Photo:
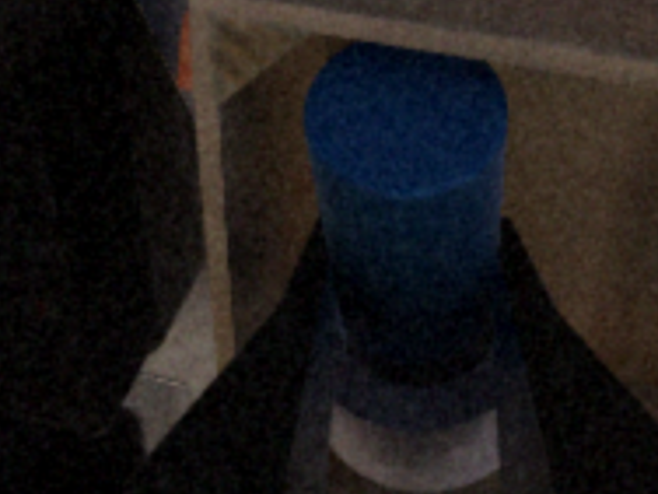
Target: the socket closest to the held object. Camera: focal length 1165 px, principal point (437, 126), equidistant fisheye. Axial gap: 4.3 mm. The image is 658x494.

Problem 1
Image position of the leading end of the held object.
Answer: (416, 293)
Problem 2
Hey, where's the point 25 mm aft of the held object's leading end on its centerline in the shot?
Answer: (412, 228)
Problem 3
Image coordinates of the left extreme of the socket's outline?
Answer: (337, 317)
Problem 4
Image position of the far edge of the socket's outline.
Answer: (413, 240)
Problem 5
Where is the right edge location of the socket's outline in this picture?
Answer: (501, 304)
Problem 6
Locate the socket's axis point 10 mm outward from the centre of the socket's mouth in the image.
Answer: (417, 286)
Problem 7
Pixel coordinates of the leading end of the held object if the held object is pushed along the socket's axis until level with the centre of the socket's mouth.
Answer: (417, 303)
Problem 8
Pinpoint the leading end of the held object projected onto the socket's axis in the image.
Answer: (418, 300)
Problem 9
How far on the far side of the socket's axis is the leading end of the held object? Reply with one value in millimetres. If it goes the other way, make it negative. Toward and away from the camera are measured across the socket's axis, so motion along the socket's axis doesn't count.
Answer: 1.6
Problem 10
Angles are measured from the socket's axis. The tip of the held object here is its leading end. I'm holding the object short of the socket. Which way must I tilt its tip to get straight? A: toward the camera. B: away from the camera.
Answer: A
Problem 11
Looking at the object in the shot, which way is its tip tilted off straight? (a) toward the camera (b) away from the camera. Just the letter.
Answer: b
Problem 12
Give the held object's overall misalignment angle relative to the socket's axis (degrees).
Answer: 1.6
